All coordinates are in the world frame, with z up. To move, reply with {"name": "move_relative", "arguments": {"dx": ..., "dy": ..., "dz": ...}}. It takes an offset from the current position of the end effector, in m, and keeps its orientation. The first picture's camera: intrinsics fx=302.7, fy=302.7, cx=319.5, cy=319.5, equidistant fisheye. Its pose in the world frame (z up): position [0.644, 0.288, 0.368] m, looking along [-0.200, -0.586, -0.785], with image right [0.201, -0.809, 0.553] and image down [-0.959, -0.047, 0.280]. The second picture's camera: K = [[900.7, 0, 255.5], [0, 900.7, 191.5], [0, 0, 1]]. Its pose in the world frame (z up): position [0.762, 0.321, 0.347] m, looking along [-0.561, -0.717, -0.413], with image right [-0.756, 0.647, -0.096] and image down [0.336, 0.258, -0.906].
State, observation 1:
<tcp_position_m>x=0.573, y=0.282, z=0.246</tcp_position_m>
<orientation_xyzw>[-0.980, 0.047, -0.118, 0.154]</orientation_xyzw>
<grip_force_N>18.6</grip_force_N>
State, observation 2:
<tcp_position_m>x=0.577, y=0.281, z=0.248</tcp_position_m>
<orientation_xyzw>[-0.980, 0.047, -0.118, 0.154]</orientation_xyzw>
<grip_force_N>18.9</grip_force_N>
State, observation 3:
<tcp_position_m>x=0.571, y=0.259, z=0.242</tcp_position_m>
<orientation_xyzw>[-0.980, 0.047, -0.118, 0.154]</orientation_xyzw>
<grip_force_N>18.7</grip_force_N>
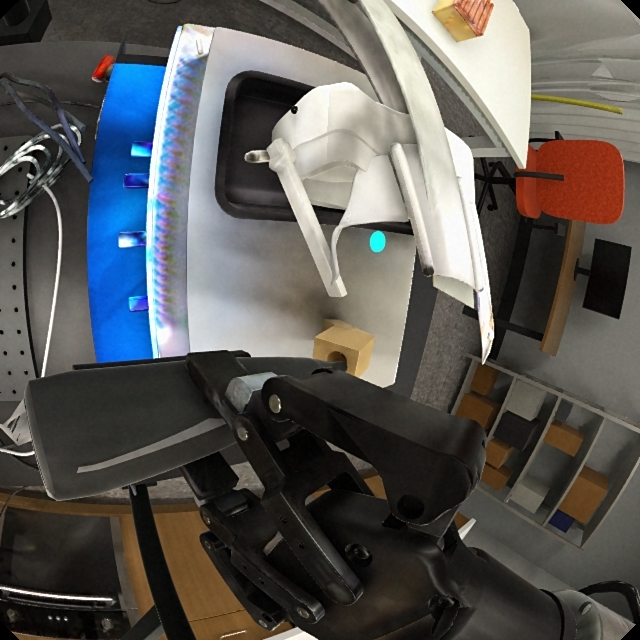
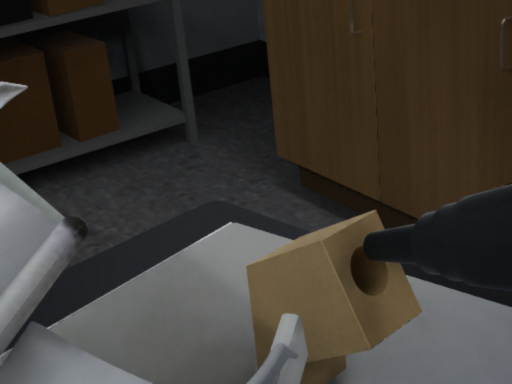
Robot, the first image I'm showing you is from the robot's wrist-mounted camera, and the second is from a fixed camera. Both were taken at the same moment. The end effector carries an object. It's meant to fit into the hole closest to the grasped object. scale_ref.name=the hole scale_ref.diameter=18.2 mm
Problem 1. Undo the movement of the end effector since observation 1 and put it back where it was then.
{"name": "move_relative", "arguments": {"dx": 0.002, "dy": 0.023, "dz": 0.004}}
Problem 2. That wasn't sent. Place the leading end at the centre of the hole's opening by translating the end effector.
{"name": "move_relative", "arguments": {"dx": 0.001, "dy": -0.002, "dz": -0.010}}
